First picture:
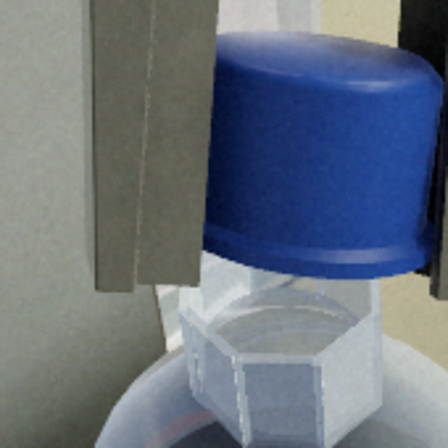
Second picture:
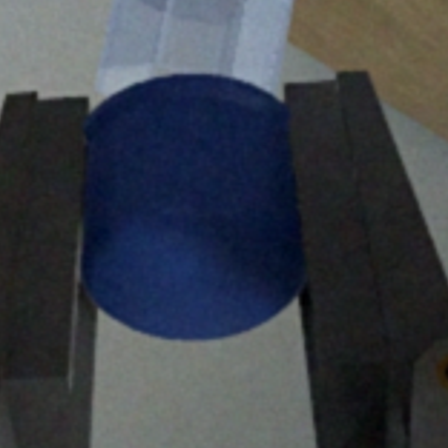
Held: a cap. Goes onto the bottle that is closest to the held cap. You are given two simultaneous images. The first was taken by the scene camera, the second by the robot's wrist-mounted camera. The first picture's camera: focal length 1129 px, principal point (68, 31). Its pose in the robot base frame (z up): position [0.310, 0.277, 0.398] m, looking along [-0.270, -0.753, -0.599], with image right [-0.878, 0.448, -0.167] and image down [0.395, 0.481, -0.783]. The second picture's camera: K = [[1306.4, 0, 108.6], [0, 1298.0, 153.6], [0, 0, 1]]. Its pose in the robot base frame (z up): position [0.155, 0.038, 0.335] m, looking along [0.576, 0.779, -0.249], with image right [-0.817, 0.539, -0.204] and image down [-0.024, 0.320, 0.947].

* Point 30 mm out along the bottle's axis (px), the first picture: (263, 113)
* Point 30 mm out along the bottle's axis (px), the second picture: (141, 293)
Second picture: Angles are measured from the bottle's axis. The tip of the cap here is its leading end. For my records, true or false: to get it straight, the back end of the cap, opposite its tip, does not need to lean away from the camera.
False
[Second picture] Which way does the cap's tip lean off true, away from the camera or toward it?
Away
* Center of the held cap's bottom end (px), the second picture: (189, 157)
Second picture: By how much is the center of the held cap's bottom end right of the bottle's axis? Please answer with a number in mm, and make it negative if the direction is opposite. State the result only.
+3
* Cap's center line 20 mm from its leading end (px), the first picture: (313, 74)
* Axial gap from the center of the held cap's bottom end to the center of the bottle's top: 9 mm
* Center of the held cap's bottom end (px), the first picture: (296, 226)
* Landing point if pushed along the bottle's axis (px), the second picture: (201, 99)
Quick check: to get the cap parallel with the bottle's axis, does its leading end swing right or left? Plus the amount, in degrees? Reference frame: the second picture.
Right, 10 degrees
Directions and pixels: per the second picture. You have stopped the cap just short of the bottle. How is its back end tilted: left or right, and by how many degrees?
Right, 10°
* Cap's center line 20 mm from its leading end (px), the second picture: (193, 265)
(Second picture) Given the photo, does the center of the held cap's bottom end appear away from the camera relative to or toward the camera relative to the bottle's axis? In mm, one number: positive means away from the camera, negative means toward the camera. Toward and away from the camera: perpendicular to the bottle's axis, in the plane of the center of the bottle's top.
-1
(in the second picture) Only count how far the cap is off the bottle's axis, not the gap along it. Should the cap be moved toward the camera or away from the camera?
away from the camera
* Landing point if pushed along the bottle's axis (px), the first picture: (300, 273)
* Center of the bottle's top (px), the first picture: (278, 280)
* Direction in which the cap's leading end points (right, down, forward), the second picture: [0.01, -0.73, 0.68]
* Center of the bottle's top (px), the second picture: (181, 97)
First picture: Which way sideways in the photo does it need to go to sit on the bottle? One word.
left
